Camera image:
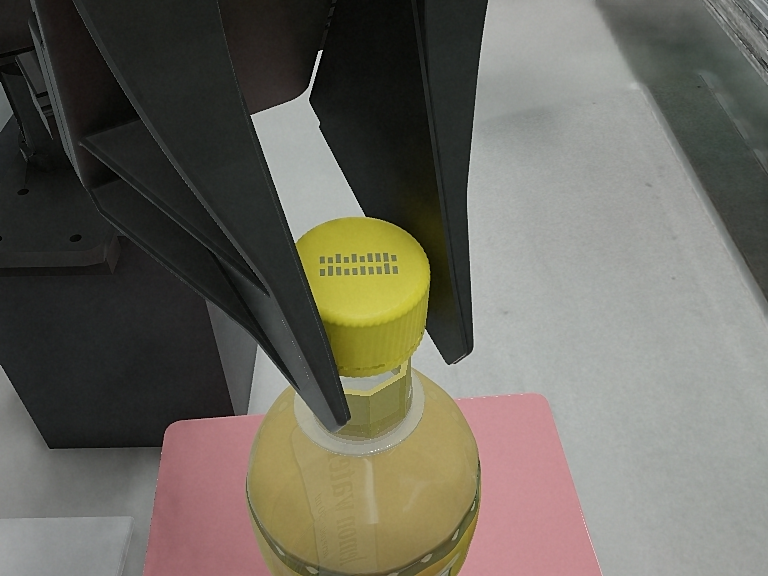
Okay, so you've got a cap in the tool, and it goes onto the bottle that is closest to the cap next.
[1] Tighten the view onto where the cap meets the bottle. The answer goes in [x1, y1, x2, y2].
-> [230, 210, 450, 430]
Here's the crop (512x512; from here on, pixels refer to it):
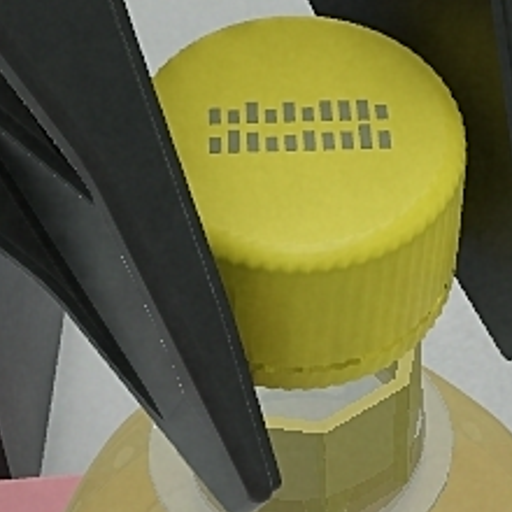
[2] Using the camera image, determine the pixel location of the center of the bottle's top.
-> (294, 331)
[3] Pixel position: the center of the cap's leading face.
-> (295, 257)
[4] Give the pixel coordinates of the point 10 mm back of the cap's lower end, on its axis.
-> (296, 193)
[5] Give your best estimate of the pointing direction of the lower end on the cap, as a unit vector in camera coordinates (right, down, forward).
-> [-0.03, 0.64, 0.76]
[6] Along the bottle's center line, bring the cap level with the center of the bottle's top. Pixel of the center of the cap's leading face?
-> (298, 301)
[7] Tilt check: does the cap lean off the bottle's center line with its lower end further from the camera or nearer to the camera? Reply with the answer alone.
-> Further
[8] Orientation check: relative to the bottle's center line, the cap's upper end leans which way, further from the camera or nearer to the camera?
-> Nearer
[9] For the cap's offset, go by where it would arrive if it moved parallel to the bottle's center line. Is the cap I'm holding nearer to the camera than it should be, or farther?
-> It's farther than it should be.
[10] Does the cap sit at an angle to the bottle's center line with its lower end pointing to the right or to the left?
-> Left
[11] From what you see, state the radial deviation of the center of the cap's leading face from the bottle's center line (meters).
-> 0.0041 m
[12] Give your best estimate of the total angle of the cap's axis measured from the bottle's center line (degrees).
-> 7°
